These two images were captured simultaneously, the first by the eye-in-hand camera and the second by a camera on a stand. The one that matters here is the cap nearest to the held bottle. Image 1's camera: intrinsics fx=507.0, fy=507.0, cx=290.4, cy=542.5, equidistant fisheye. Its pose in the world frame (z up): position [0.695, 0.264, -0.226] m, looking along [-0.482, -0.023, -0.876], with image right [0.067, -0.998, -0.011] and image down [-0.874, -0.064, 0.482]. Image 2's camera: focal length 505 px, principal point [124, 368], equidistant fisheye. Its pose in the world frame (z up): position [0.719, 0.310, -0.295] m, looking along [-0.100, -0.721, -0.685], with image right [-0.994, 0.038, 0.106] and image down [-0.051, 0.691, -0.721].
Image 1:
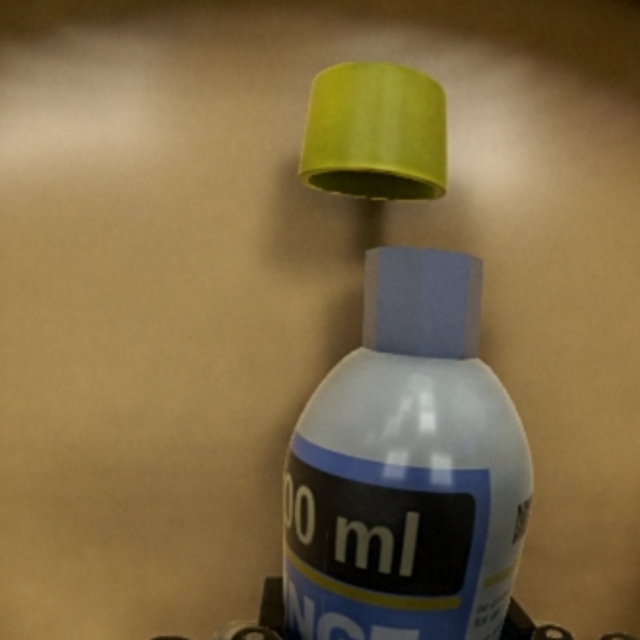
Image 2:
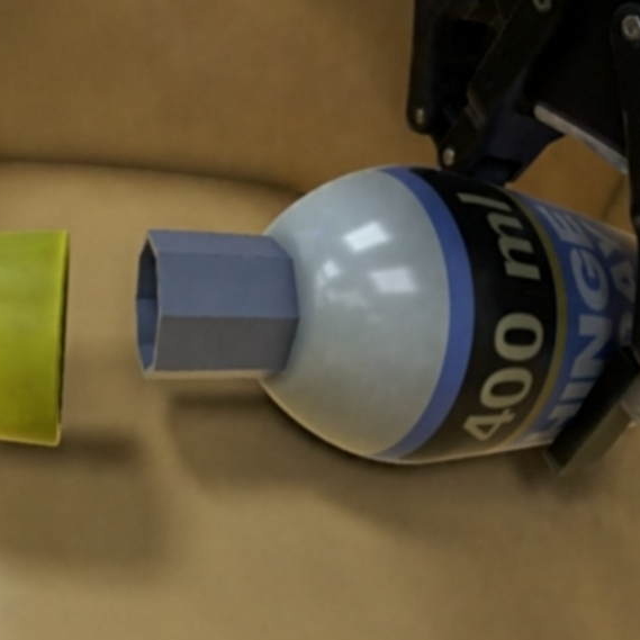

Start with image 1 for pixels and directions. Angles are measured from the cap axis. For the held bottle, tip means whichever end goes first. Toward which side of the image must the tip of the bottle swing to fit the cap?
Right

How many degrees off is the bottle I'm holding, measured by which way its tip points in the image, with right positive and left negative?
-4°

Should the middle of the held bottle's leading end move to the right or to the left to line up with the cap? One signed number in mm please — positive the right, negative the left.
-13.5

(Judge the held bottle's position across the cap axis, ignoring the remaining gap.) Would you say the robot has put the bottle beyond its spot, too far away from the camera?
Yes

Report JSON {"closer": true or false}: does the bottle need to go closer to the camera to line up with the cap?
{"closer": true}

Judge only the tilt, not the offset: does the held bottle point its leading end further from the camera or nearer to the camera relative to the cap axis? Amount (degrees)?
Further, 1 deg

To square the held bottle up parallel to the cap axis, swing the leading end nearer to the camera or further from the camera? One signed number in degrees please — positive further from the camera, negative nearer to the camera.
-1
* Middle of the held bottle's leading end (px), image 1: [424, 254]
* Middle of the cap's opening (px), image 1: [372, 186]
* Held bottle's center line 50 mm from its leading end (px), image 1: [411, 450]
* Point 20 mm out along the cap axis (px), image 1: [365, 267]
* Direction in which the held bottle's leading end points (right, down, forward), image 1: [0.01, -0.89, -0.46]
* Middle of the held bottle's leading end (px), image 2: [145, 305]
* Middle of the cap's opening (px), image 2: [63, 338]
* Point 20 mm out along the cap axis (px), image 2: [187, 345]
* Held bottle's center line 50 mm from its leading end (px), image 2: [373, 312]
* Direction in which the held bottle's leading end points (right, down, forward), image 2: [-0.99, 0.01, -0.12]
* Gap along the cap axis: 14.5 mm
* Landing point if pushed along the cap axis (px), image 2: [67, 301]
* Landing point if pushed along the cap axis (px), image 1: [429, 197]
